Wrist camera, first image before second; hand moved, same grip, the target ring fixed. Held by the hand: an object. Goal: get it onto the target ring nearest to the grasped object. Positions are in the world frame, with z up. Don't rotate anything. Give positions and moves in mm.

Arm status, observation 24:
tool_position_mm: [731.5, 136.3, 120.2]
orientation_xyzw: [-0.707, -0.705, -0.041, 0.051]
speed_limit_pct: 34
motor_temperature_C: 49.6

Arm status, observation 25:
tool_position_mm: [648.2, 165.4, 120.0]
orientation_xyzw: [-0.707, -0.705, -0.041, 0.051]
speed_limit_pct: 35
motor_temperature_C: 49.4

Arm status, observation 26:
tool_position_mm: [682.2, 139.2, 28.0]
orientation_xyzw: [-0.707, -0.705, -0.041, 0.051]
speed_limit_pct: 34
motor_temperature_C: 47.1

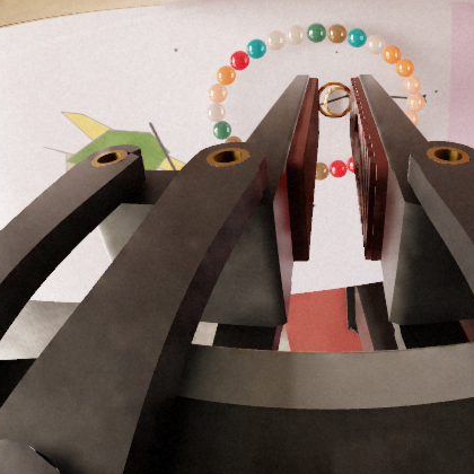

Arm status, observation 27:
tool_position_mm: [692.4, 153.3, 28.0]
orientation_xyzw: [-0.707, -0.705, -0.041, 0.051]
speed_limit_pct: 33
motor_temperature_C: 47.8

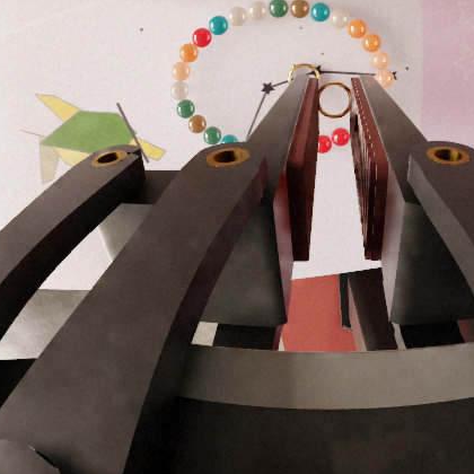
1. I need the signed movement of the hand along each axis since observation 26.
[10.2, 14.1, 0.0]
